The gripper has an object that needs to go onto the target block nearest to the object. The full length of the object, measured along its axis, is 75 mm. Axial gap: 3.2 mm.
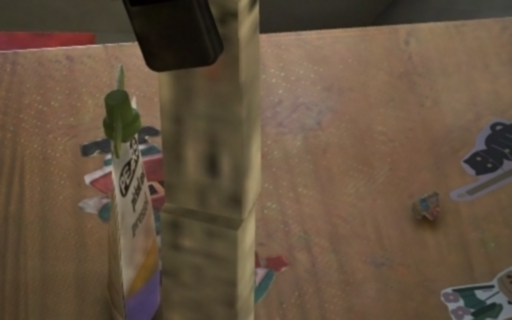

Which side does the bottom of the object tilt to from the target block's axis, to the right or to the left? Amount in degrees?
1° right
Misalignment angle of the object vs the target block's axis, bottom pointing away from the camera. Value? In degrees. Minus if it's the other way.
0
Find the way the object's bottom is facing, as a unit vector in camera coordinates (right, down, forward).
[0.02, 0.79, 0.61]
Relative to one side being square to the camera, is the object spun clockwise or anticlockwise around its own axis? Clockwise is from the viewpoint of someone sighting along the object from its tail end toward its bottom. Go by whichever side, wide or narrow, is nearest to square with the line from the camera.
clockwise
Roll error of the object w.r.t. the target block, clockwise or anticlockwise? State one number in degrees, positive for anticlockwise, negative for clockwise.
1
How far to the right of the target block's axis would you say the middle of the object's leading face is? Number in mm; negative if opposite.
1.7
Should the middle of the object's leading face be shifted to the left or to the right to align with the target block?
left
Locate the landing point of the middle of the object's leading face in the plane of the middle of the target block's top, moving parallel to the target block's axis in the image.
(213, 205)
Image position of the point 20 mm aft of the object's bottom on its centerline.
(210, 142)
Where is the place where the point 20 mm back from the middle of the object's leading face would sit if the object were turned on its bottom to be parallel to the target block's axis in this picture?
(212, 143)
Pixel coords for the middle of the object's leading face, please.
(213, 197)
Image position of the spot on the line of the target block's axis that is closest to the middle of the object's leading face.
(207, 197)
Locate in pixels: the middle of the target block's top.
(207, 205)
